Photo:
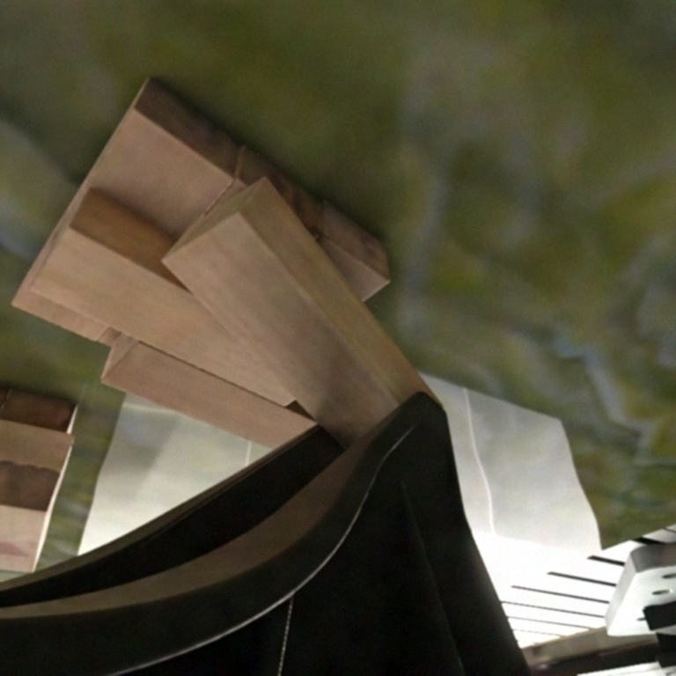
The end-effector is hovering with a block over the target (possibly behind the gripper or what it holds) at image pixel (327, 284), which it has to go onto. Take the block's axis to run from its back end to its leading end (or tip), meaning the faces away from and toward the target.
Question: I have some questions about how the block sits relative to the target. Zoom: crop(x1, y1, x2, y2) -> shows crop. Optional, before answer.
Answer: crop(100, 40, 520, 460)
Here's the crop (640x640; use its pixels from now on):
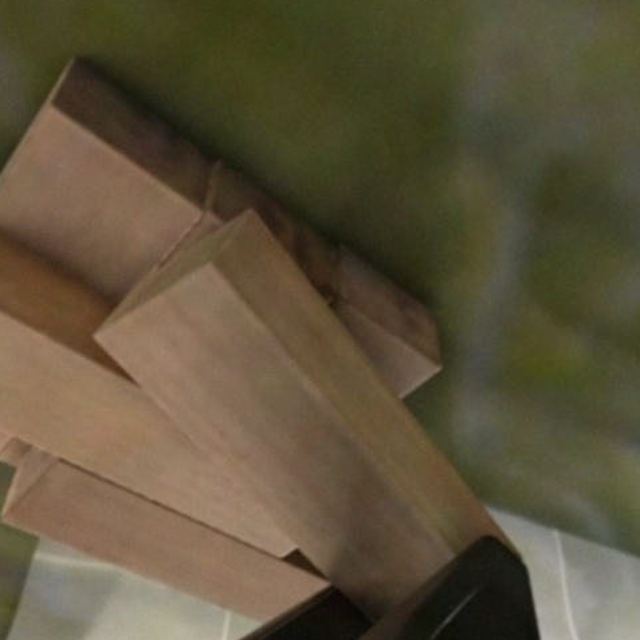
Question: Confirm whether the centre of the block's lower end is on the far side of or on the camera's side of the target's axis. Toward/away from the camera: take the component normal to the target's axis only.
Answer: camera's side
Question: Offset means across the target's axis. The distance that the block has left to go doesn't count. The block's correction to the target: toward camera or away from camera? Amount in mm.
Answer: Away from camera, 2.3 mm.
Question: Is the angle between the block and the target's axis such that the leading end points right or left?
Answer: right
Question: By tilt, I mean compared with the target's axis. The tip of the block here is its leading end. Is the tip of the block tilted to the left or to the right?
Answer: The tip is tilted to the right.
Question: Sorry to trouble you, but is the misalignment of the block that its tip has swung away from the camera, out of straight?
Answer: Yes
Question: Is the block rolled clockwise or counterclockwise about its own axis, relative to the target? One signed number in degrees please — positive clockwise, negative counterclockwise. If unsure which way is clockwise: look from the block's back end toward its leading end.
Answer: 10
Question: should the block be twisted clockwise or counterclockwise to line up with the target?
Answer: counterclockwise
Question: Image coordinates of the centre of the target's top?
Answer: [345, 373]
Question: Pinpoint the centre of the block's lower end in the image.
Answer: [346, 429]
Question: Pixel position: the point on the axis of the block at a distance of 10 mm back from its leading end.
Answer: [329, 472]
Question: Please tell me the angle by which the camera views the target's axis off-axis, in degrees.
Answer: 43
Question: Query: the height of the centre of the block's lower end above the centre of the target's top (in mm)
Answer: 15.7
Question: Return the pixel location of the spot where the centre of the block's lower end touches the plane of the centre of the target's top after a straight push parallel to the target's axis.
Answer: [346, 363]
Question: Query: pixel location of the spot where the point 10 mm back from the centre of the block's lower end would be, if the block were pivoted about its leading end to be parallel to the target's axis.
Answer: [347, 477]
